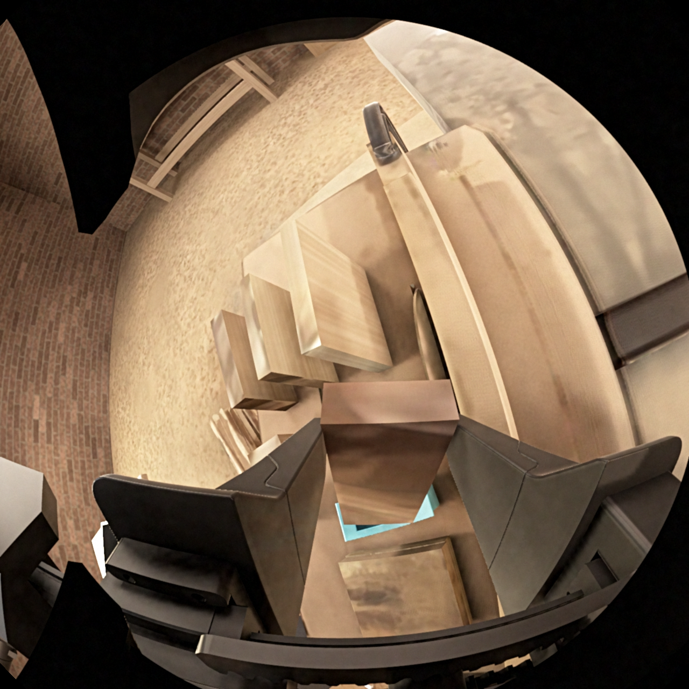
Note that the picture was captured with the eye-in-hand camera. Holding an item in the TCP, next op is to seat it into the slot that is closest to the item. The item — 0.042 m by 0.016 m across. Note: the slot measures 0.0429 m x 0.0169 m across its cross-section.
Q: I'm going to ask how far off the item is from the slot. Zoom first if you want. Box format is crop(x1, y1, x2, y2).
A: crop(150, 359, 480, 689)
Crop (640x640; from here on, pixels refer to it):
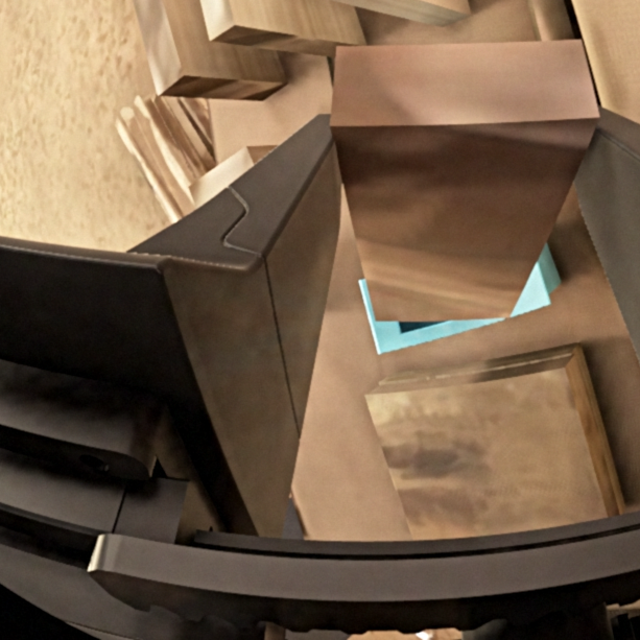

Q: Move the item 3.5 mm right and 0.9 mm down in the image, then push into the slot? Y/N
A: No. Tilt the item's rear end 17° down in the image, pivoting on its leading end. Turn it 15° counterclockwise, as seen from its rear end. Then make that move, and guide it straight in.

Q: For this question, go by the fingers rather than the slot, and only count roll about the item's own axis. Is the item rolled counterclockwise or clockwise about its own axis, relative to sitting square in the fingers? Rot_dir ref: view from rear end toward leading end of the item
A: Clockwise
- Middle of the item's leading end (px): [442, 297]
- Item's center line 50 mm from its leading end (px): [448, 241]
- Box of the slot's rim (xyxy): [388, 261, 512, 335]
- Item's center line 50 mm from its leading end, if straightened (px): [445, 298]
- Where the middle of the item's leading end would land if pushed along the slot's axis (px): [441, 297]
